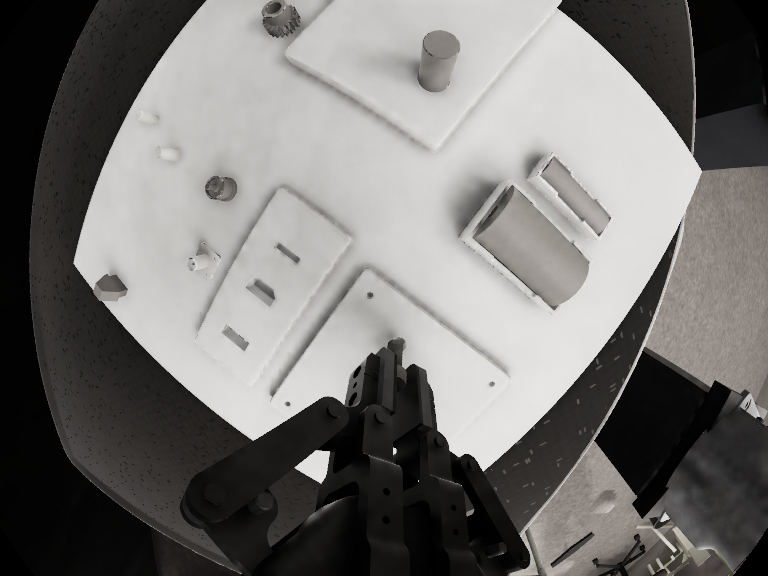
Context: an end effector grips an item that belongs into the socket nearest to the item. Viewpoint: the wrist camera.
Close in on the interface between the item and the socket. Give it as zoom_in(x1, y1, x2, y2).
zoom_in(340, 280, 440, 380)
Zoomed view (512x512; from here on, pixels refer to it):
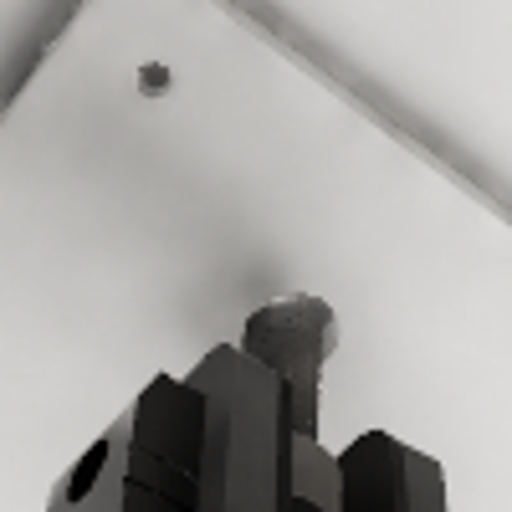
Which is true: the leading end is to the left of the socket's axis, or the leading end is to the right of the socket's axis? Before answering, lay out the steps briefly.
Leading end at [283, 329], socket at [297, 331]
Gap along the axis ≈ 6.1 mm
Pushed straight in, it lands at [284, 308]
Its miss has a component of 13.8 px to the left
Scale that way ≈ 9.22 px/mm
Offset = 13.8 / 9.22 = 1.5 mm
Answer: Left
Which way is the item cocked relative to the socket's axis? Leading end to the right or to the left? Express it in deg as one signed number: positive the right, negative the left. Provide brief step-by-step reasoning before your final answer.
Leading end at [283, 329]
10 mm back along its center line: [278, 397]
If it were straight, that would be at [281, 367]
The difference has a component of 1.8 px to the left
At about 10.08 px/mm, that's 1.8 / 10.08 = 0.2 mm
Its tail end leans asin(0.2 / 10) = 1° that way, so its leading end points to the right
Answer: 1
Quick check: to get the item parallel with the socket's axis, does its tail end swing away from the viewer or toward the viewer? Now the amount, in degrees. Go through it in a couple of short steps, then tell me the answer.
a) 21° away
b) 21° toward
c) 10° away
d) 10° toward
Leading end at [283, 329]
10 mm back along its center line: [278, 397]
If it were straight, that would be at [281, 367]
The difference has a component of 32.5 px away from the viewer
At about 9.15 px/mm, that's 32.5 / 9.15 = 3.6 mm
Its tail end leans asin(3.6 / 10) = 21° that way, so its leading end points toward the viewer
Answer: b
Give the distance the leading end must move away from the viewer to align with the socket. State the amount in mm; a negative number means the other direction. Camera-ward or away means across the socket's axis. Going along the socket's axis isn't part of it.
2.7
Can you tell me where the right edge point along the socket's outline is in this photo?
[338, 333]
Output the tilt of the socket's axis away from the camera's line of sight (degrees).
22°
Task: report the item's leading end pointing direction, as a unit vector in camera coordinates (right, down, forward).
[0.07, -0.54, 0.84]
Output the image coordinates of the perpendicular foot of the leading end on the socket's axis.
[296, 353]
